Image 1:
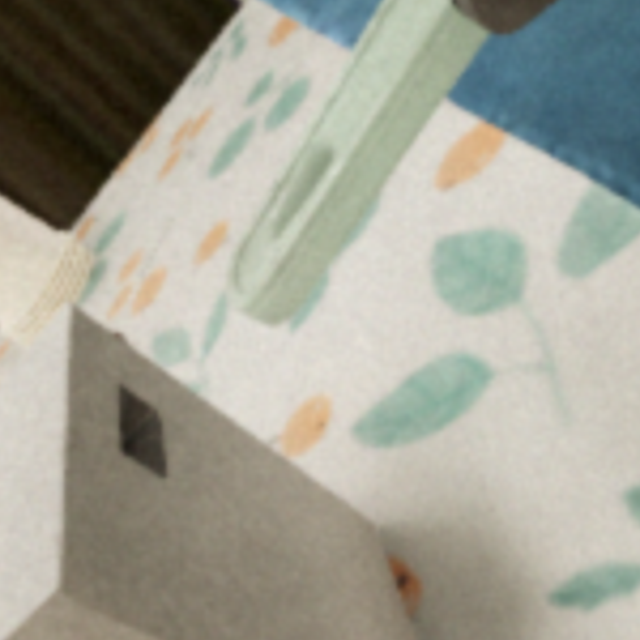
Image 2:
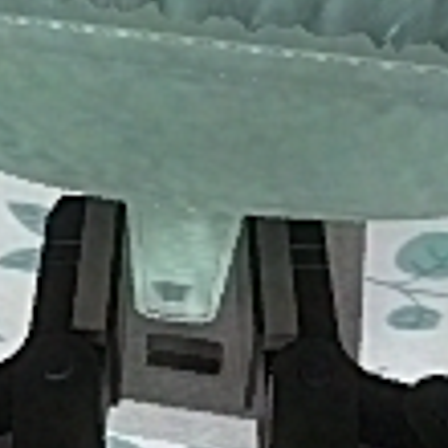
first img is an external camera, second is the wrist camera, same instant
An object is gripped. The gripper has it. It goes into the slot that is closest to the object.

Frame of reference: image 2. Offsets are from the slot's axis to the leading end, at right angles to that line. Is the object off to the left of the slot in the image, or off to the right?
It's off to the left.

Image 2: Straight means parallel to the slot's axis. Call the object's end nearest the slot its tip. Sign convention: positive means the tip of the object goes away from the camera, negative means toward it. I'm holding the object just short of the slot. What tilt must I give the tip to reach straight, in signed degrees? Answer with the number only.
-11

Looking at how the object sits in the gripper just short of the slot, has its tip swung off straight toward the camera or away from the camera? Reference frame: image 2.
Its tip has swung 11° away from the camera.
